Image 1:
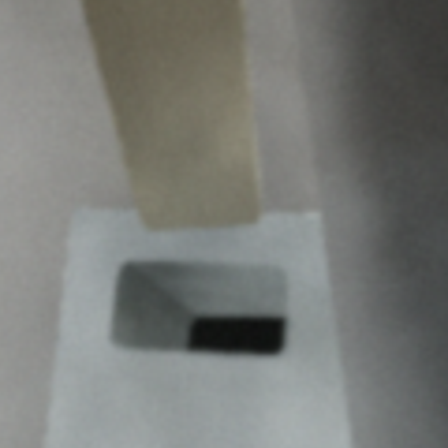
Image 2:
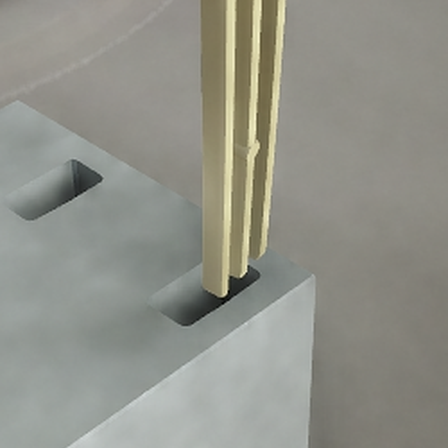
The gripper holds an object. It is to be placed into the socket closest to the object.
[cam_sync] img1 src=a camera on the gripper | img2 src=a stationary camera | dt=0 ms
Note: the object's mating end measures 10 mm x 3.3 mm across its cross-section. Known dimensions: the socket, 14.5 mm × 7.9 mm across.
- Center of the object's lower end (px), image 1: (202, 211)
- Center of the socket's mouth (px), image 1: (199, 306)
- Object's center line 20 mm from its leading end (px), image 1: (182, 102)
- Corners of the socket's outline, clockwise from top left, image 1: (118, 258), (290, 264), (283, 355), (108, 347)
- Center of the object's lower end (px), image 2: (234, 271)
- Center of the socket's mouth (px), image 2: (205, 288)
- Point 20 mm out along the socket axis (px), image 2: (201, 161)
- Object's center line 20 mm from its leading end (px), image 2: (239, 160)
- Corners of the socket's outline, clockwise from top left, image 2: (143, 300), (222, 248), (266, 275), (185, 329)
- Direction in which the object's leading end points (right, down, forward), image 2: [0.05, 0.61, 0.79]
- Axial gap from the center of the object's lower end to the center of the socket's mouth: 8 mm
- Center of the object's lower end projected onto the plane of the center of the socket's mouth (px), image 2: (234, 317)
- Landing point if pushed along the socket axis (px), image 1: (222, 231)
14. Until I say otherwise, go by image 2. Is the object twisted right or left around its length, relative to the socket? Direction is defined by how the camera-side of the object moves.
Right
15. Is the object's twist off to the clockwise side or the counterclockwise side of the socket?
counterclockwise
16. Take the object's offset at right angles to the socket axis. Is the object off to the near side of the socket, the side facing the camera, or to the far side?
near
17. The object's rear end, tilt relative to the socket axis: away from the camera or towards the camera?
Towards
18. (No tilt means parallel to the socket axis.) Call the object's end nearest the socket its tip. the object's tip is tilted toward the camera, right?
no
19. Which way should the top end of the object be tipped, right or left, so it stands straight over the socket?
It should be tipped left.
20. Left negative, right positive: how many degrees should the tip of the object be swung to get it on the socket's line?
2°
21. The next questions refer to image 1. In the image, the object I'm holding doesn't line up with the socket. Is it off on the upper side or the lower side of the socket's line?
upper
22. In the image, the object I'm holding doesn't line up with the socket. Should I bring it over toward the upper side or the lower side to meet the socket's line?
lower
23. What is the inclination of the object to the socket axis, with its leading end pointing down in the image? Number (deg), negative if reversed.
9
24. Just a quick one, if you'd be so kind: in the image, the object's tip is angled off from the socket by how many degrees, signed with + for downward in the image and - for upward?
+9°
